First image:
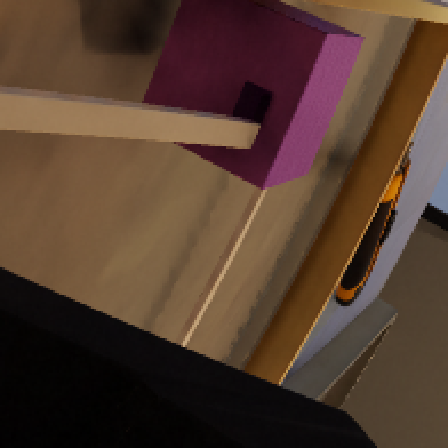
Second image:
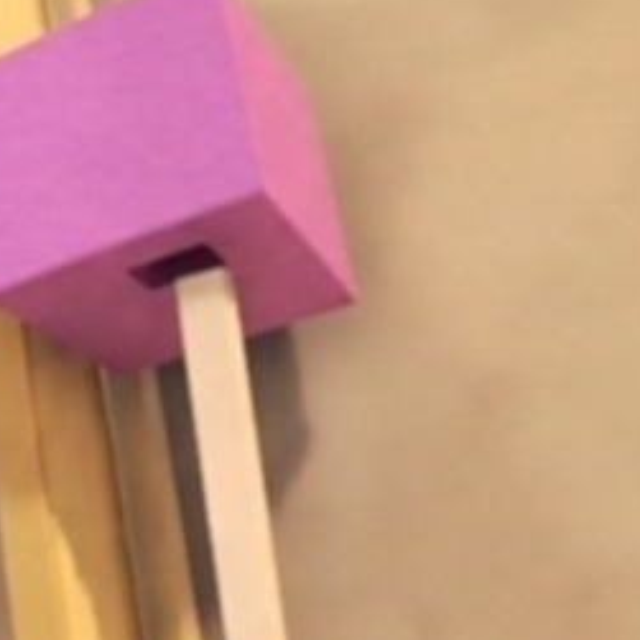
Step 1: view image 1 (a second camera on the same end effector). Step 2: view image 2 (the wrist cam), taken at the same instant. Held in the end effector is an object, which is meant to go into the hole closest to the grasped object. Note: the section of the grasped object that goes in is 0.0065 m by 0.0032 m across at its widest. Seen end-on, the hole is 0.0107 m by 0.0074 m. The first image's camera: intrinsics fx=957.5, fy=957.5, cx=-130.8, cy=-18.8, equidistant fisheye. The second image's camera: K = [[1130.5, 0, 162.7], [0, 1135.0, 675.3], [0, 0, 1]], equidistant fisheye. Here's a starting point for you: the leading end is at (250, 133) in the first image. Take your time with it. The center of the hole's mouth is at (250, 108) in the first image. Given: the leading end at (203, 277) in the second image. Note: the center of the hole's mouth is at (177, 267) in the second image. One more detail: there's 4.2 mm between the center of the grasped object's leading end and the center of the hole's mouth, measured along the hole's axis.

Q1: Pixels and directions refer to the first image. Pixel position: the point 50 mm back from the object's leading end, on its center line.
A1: (126, 128)
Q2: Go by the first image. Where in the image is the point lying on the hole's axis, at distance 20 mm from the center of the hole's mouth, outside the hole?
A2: (216, 112)
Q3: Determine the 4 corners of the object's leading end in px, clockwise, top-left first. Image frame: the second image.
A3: (174, 281), (221, 266), (231, 273), (185, 287)
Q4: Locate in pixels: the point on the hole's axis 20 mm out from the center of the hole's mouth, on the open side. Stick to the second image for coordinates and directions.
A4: (203, 420)
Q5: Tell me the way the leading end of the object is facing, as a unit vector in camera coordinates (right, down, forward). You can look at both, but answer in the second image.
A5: [-0.17, -0.99, 0.01]
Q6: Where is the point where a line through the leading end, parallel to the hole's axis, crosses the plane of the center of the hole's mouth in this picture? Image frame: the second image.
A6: (197, 245)
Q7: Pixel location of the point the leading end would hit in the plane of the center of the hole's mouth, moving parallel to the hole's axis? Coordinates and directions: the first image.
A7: (256, 132)
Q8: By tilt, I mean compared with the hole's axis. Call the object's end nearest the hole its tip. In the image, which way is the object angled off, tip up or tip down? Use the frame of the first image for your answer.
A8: Tip down
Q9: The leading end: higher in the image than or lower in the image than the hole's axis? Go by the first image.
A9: Lower
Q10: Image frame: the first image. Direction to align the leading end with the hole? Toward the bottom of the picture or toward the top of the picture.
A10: Up
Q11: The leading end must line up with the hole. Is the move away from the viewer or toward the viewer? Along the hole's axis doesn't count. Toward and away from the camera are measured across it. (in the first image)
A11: Away
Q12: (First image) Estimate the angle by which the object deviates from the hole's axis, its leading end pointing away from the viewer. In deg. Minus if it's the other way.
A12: -4
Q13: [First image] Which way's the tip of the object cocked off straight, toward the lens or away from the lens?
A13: Toward
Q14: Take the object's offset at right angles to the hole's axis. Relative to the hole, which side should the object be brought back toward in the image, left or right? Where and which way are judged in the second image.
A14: Left
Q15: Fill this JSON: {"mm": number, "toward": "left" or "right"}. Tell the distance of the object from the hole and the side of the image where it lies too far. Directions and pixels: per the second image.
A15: {"mm": 2.8, "toward": "right"}
